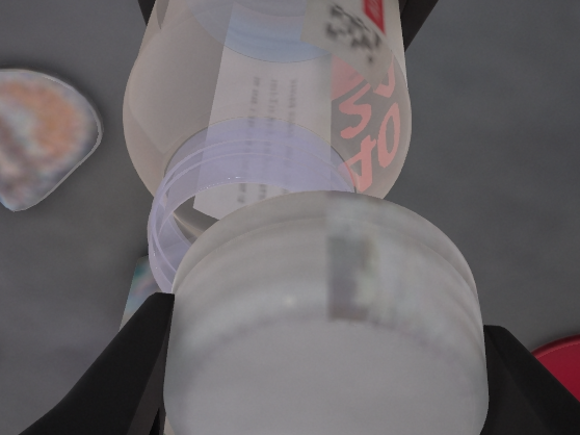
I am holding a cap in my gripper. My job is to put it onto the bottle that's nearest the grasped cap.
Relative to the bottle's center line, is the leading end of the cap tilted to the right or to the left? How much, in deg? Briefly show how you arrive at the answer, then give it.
Leading end at (322, 307)
20 mm back along its center line: (323, 419)
If it were straight, that would be at (320, 419)
The difference has a component of 3.5 px to the right
At about 8.24 px/mm, that's 3.5 / 8.24 = 0.4 mm
Its rear end leans asin(0.4 / 20) = 1° that way, so its leading end points to the left
=> 1° left
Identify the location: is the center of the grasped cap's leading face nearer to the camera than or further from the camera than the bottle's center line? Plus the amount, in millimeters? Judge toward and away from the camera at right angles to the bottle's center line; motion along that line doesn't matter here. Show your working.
Leading end at (322, 307), bottle at (251, 263)
Gap along the axis ≈ 23.3 mm
Pushed straight on, it lands at (323, 206)
Its miss has a component of 61.5 px nearer to the camera
Scale that way ≈ 4.82 px/mm
Offset = 61.5 / 4.82 = 12.8 mm
=> 12.8 mm nearer
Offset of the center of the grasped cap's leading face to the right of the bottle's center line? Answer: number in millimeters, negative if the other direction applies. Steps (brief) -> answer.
Leading end at (322, 307), bottle at (251, 263)
Gap along the axis ≈ 23.3 mm
Pushed straight on, it lands at (323, 206)
Its miss has a component of 68.6 px to the right
Scale that way ≈ 6.18 px/mm
Offset = 68.6 / 6.18 = 11.1 mm
=> 11.1
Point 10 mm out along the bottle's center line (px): (246, 304)
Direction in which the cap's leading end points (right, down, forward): [0.07, -0.60, 0.79]
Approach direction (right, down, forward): [0.09, -0.61, 0.79]
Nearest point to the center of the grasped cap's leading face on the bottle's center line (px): (240, 365)
